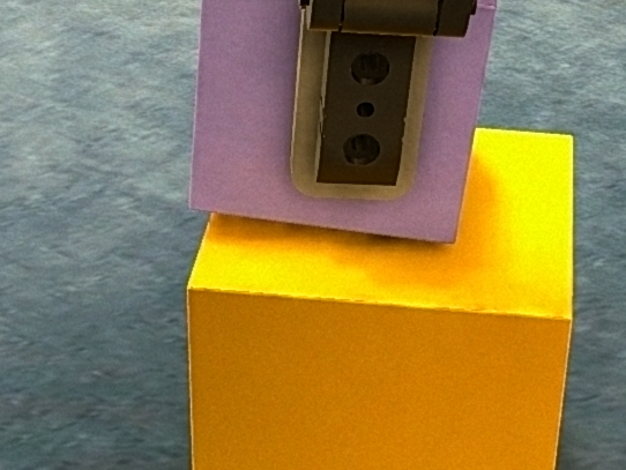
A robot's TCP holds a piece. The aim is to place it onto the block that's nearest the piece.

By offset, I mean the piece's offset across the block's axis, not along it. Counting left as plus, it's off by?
12 mm

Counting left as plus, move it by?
-12 mm

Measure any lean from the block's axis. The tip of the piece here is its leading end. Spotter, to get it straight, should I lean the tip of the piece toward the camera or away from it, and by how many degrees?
Toward the camera, 3.5°

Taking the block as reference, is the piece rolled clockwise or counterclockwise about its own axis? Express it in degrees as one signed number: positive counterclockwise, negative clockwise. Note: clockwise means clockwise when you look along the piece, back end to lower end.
2.1

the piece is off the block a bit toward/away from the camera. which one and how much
away, 8 mm

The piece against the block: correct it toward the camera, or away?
toward the camera

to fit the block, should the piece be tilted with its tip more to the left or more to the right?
right

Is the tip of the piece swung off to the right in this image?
No.

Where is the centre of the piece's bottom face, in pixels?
(332,156)

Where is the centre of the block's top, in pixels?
(395,204)

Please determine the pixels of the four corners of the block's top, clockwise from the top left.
(244,108), (573,134), (573,318), (184,287)

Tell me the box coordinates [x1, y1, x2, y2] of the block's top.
[184, 108, 573, 318]

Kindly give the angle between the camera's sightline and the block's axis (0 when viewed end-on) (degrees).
59.4

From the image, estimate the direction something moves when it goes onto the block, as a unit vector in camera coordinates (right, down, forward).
[-0.05, 0.82, 0.57]

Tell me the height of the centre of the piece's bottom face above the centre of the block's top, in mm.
6

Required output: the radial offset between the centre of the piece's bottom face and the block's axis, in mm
15
